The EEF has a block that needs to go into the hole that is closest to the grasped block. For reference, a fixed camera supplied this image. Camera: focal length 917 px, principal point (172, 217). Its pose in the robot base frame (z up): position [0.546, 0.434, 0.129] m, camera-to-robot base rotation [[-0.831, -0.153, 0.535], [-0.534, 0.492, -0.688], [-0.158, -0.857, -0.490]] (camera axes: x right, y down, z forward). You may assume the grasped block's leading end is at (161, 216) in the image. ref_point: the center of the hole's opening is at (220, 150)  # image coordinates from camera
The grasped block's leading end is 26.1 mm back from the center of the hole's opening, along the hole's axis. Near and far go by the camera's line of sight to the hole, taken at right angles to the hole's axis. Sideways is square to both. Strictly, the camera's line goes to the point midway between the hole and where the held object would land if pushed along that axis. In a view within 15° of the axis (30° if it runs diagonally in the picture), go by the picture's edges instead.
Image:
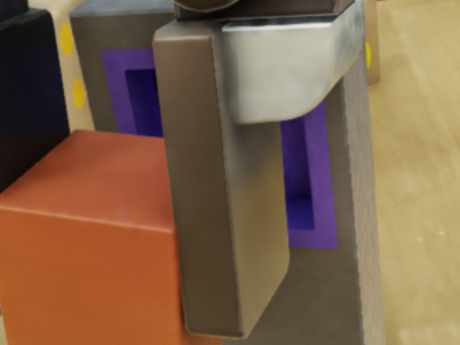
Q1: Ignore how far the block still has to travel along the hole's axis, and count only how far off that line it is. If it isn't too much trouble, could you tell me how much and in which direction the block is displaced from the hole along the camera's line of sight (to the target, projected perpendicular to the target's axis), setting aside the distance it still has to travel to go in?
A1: 2.0 mm toward the camera
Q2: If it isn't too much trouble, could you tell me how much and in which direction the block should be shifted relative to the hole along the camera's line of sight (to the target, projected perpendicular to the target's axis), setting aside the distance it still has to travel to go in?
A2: 2.0 mm away from the camera
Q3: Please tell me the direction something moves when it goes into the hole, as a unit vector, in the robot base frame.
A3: [0.20, -0.98, 0.00]
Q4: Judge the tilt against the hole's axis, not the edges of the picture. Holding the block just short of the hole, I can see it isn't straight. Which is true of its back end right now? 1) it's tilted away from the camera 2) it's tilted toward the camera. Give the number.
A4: 2
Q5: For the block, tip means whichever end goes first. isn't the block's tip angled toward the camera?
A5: no
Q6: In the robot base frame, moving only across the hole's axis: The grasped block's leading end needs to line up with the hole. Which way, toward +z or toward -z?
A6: -z
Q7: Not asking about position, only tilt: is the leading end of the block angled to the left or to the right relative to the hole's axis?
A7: right
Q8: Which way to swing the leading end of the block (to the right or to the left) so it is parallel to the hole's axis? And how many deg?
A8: 3° left
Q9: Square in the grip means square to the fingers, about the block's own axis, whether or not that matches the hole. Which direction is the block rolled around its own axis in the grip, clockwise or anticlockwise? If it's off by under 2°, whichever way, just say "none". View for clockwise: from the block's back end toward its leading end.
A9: clockwise
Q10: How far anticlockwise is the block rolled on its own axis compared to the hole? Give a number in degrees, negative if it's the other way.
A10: -5
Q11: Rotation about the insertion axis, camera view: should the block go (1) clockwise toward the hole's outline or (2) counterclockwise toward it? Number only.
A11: 2
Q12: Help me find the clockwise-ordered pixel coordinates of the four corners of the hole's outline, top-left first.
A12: (123, 69), (297, 65), (315, 230), (155, 222)
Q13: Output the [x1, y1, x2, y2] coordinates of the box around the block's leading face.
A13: [74, 127, 246, 303]
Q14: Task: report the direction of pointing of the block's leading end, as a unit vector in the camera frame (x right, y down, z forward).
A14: [0.37, -0.45, 0.81]
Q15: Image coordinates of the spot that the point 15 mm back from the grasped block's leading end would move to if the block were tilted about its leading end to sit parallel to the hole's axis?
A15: (120, 274)
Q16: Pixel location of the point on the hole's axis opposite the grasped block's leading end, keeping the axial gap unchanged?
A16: (165, 231)
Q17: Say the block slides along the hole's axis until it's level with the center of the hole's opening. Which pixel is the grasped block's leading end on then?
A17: (218, 137)
